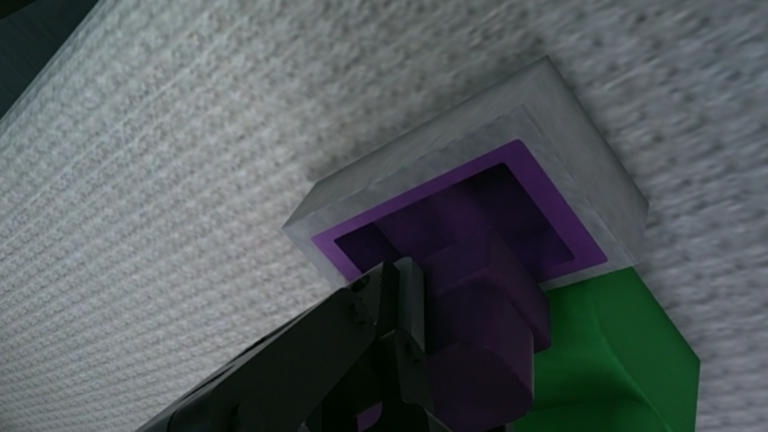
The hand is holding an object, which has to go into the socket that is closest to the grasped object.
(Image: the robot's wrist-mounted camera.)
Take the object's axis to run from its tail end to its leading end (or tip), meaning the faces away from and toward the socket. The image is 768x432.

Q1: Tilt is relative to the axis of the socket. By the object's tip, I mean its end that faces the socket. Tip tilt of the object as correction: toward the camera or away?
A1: As correction, the tip should be tilted 10° toward the camera.

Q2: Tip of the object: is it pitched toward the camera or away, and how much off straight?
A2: Away, 10°

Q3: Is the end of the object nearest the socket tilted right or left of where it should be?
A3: left

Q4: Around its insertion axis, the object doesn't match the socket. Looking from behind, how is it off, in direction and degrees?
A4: Clockwise by 2°

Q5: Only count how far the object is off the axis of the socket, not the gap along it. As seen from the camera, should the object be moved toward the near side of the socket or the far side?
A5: near
